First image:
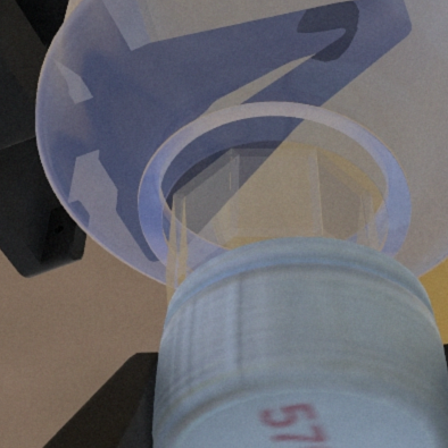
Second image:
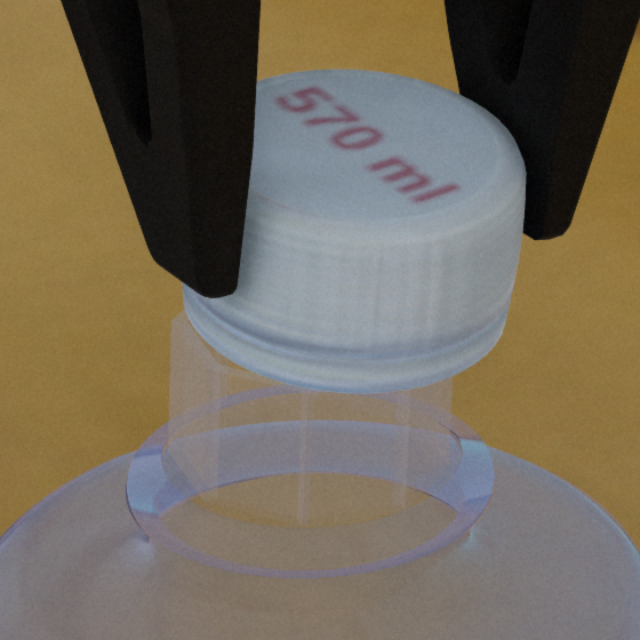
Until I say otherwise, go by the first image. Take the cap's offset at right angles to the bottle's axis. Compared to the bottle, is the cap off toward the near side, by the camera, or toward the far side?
Toward the far side, 0.7 mm.

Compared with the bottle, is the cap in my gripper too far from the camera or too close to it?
It's too far from the camera.

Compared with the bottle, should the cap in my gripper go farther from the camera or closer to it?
It should go closer to the camera.

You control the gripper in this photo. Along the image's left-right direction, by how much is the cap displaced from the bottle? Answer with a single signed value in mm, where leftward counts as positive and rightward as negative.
-2.9 mm

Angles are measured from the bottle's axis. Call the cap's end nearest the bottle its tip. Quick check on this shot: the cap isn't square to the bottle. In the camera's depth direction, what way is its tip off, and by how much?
Toward the camera, 6°
